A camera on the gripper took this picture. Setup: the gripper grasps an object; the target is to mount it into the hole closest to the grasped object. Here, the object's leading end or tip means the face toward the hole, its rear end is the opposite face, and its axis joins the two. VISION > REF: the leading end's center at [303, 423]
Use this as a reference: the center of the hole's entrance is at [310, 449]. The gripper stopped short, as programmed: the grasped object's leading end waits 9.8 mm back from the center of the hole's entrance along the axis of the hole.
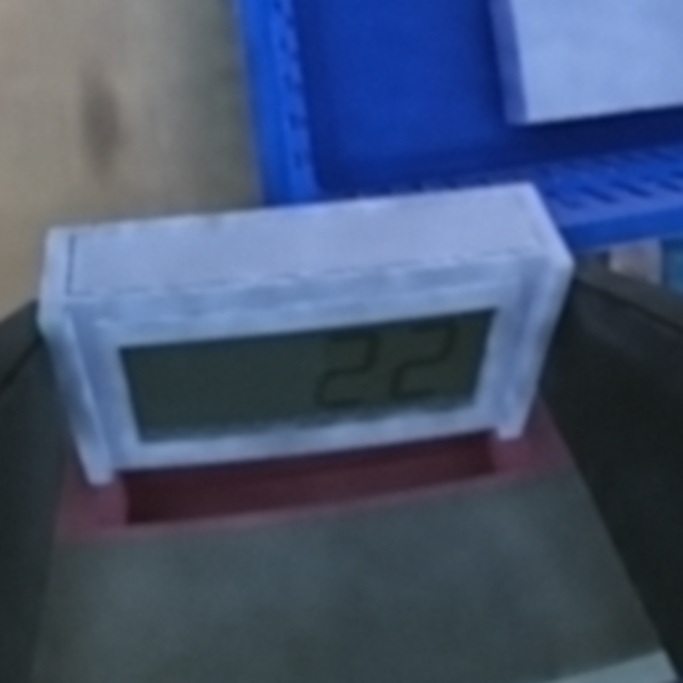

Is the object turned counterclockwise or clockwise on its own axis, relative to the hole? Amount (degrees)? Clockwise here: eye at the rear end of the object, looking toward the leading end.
0 degrees
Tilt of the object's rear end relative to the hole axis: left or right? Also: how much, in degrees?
4 degrees right
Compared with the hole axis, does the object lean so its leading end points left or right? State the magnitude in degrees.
4 degrees left
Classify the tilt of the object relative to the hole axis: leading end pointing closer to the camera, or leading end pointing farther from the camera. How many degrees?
5 degrees farther
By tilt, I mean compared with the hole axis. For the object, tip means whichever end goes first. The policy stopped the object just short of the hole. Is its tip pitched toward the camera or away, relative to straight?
Its tip is pitched away from the camera.
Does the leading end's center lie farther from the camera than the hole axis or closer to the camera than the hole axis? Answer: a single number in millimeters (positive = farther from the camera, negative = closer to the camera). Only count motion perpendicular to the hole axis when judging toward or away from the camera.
-2.9
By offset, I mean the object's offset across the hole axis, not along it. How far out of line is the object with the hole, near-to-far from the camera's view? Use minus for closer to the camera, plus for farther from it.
-2.9 mm
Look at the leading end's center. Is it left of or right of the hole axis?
Left
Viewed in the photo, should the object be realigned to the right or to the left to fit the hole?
Right
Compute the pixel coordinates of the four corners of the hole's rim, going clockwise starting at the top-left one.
[101, 424], [498, 368], [537, 464], [96, 528]
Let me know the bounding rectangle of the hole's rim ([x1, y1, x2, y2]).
[96, 368, 537, 528]
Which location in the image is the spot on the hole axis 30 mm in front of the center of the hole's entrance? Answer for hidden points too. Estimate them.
[298, 300]
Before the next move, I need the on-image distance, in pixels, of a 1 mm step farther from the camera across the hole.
5.2
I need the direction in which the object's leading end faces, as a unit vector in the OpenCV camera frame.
[0.06, 0.79, 0.60]
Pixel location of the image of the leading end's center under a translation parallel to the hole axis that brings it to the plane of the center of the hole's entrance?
[307, 465]
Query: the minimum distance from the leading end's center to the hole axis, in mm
3.0
